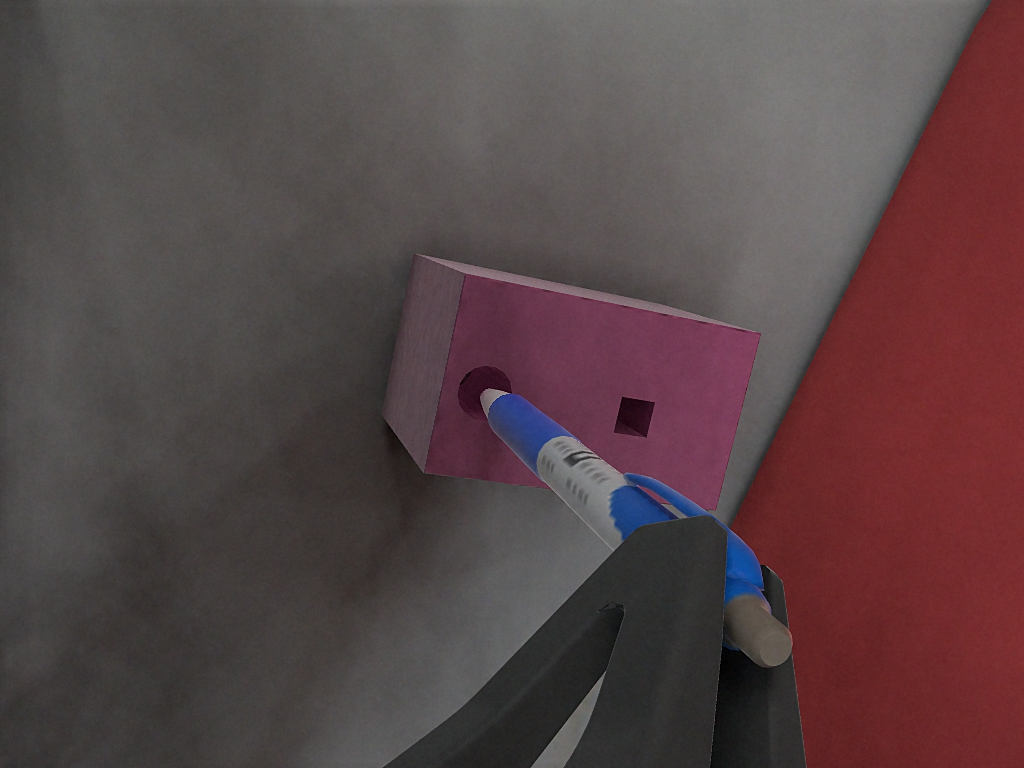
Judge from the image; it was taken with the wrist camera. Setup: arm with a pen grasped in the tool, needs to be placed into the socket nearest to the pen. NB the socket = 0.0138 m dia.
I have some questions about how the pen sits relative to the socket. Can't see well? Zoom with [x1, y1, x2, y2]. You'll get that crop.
[420, 340, 540, 460]
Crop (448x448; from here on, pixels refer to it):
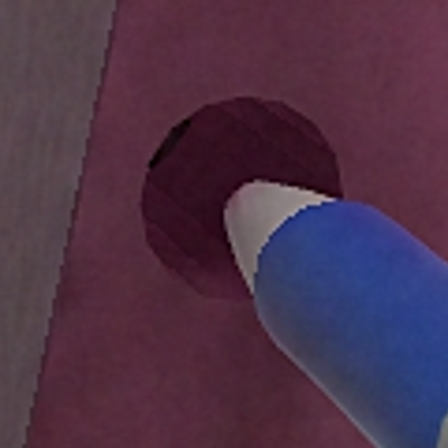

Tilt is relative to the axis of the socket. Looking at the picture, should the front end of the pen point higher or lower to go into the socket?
higher

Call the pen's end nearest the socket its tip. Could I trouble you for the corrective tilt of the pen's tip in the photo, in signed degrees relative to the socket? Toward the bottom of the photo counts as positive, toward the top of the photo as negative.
-2°

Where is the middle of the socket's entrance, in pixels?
(242, 199)

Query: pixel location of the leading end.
(255, 213)

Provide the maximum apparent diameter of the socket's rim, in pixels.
211 px

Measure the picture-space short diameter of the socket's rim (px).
195 px

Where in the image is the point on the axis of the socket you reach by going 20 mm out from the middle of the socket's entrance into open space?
(330, 269)

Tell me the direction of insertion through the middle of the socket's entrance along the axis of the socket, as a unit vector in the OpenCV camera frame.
[-0.30, -0.21, 0.93]

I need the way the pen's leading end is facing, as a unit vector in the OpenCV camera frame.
[-0.25, -0.18, 0.95]

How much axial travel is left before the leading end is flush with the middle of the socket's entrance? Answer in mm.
3 mm

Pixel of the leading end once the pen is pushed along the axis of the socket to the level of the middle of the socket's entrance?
(241, 201)

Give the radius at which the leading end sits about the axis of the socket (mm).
0 mm
